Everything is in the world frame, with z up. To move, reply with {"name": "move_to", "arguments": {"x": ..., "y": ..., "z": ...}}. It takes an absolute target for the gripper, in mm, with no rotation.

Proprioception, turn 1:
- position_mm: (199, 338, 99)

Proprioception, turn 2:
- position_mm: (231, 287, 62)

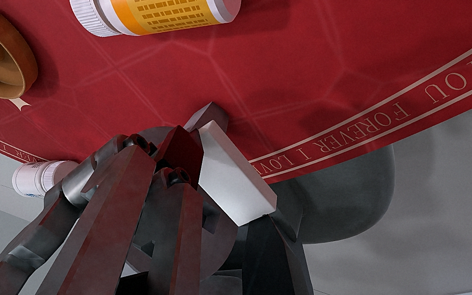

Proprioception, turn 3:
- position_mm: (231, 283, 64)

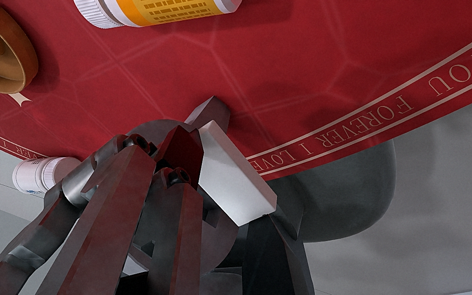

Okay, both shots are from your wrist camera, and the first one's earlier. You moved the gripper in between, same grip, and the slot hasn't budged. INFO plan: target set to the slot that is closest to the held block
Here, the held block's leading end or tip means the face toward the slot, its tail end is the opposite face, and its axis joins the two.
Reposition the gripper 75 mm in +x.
{"name": "move_to", "arguments": {"x": 306, "y": 283, "z": 64}}
